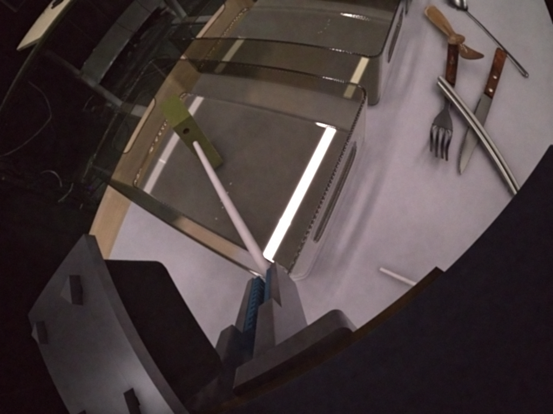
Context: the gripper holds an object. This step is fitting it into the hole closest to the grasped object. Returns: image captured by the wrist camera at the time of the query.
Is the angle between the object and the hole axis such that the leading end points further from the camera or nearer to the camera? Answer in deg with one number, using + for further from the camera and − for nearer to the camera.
9
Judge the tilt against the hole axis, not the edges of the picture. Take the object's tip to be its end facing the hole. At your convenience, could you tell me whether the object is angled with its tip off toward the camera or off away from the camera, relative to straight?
Away
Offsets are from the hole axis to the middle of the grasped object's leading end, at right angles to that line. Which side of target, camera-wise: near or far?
Near.
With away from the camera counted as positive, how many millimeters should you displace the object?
3 mm
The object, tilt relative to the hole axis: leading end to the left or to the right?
Right
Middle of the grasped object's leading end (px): (195, 142)
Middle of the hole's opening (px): (186, 131)
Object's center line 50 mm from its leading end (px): (216, 182)
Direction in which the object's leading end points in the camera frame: [-0.49, -0.71, 0.51]
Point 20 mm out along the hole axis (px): (195, 145)
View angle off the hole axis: 44°
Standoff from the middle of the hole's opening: 21 mm
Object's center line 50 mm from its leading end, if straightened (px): (224, 186)
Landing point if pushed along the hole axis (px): (185, 128)
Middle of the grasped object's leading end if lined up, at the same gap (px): (195, 145)
